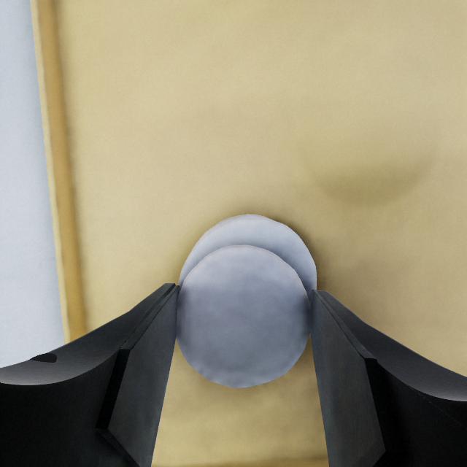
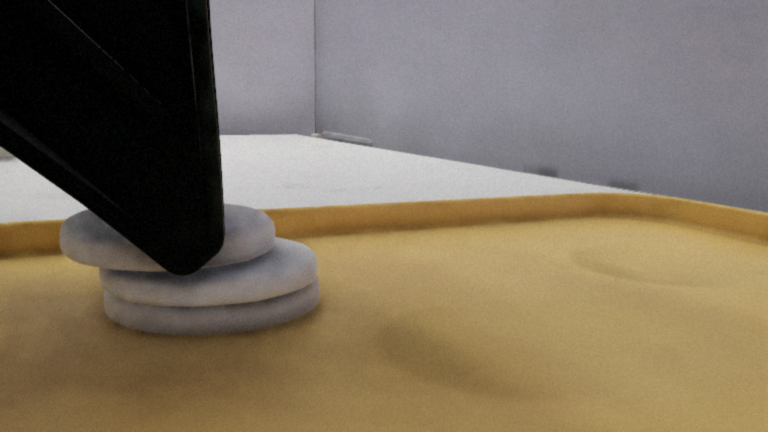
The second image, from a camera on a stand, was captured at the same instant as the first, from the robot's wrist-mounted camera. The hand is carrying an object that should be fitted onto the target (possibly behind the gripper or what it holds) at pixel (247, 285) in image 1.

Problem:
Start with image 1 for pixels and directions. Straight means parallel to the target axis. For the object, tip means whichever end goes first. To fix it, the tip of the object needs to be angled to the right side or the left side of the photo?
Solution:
It needs to be angled to the right side.
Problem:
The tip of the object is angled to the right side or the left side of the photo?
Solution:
It is angled to the left side.
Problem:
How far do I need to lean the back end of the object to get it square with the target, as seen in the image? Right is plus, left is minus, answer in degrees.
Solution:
-2°
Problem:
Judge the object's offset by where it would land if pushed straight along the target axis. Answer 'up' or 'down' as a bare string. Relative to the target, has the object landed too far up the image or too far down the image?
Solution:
down
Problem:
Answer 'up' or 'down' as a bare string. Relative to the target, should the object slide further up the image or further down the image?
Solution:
up
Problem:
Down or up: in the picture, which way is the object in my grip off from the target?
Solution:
down
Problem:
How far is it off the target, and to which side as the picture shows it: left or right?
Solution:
2.3 mm to the left
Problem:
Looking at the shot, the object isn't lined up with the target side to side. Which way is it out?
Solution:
Left
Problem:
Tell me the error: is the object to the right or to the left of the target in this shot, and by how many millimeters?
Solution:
To the left, 2.3 millimeters
